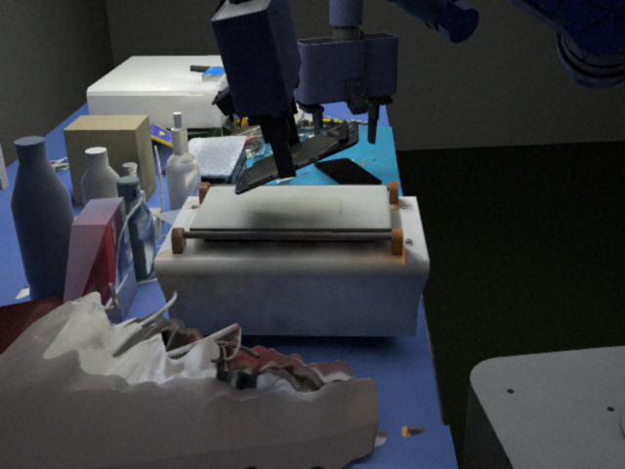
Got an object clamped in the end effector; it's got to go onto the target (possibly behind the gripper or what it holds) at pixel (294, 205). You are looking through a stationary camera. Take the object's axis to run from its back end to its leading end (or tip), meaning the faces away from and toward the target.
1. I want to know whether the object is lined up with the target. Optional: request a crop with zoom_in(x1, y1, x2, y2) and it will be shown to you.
zoom_in(160, 40, 510, 390)
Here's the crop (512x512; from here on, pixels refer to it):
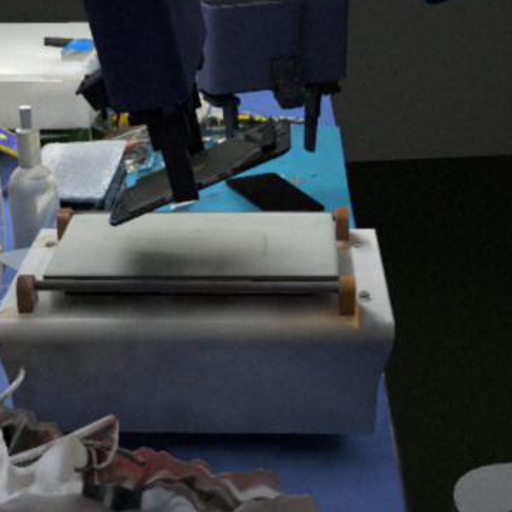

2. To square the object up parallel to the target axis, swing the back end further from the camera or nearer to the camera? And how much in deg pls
further, 1°

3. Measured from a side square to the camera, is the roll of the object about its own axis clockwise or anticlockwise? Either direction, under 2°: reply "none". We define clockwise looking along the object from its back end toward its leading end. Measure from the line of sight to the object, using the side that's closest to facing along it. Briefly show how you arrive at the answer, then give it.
Across its leading end, its midline runs from (114, 212) to (291, 135)
Square to the camera, that would run from (114, 220) to (288, 128)
So it's rolled about 13° clockwise
Answer: clockwise

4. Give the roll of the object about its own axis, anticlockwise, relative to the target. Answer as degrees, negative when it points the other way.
-1

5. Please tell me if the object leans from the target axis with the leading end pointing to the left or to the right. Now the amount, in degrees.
right, 25°

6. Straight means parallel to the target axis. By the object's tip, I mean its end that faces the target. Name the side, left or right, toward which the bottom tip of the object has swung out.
right
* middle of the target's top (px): (196, 242)
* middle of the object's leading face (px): (201, 174)
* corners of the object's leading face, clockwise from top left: (120, 194), (290, 120), (291, 152), (109, 230)
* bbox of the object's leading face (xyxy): [109, 120, 291, 230]
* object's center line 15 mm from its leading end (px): (191, 155)
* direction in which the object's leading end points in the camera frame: [0.43, 0.80, 0.41]
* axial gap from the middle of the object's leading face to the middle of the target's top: 52.8 mm
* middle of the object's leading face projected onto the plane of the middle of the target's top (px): (203, 248)
